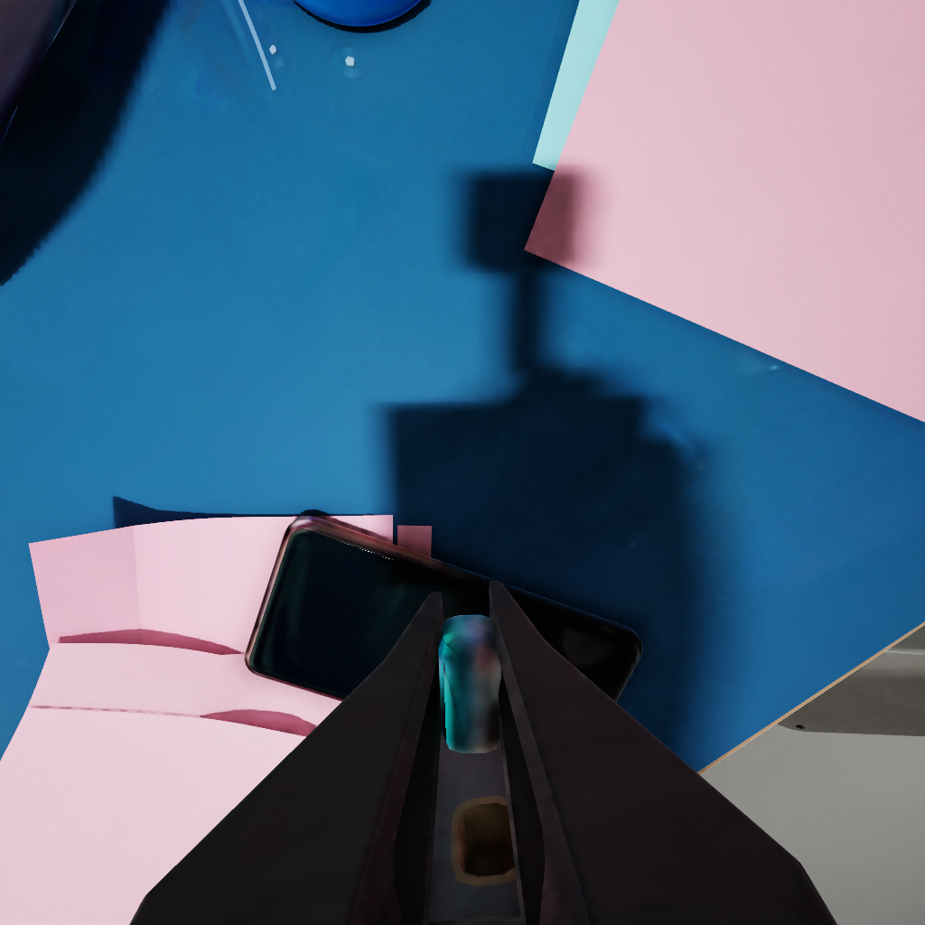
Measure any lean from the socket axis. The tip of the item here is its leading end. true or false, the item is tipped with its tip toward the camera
true
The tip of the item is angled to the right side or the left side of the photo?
It is angled to the left side.
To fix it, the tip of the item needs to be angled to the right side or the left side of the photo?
It needs to be angled to the right side.
